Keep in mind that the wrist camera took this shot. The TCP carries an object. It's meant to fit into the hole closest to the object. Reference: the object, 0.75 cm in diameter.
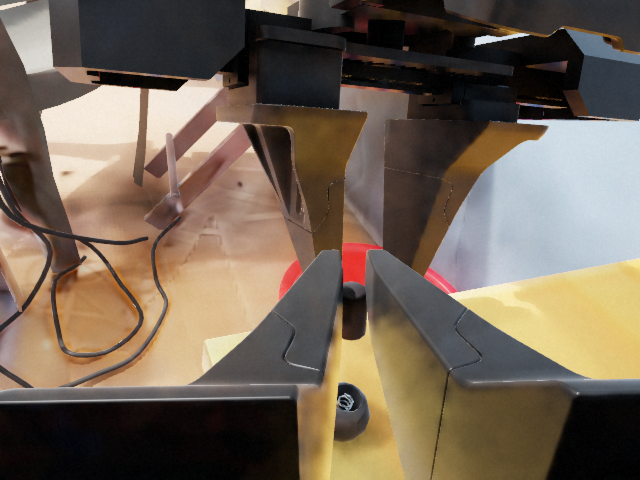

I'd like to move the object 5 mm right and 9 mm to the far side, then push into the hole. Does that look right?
Not yet. Tilt the object's tail end 14° right and 4° to the near side, pivoting on its bottom. Then make that move, and slide it straight in.
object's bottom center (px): (350, 331)
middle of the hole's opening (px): (347, 397)
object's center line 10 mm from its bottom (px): (351, 298)
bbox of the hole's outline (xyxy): [332, 385, 361, 411]
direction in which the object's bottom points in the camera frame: [0.00, 0.88, 0.47]
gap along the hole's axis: 36 mm
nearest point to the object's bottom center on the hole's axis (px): (378, 317)
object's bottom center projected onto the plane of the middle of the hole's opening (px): (321, 413)
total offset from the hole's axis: 10 mm
